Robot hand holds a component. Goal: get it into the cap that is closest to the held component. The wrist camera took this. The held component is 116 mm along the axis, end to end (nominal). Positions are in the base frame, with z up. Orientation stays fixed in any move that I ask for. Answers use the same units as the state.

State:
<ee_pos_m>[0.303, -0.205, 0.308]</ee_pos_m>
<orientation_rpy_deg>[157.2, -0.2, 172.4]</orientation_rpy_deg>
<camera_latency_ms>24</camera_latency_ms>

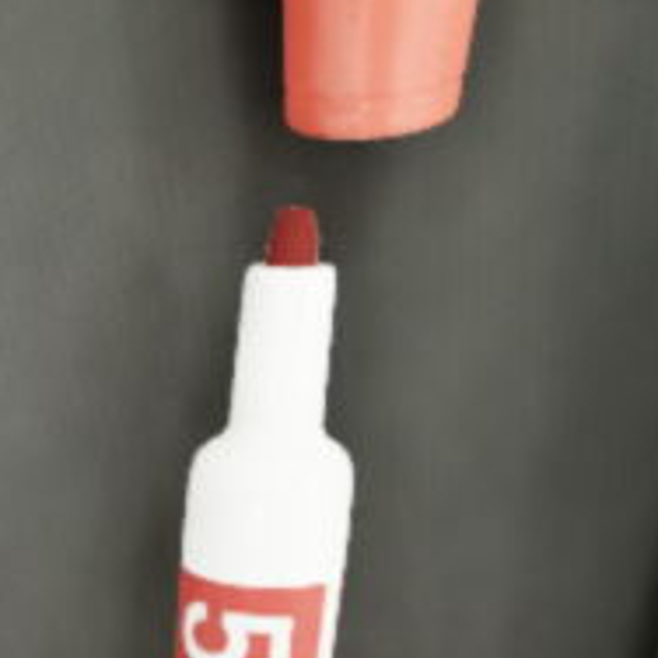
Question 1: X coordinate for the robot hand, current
0.303 m
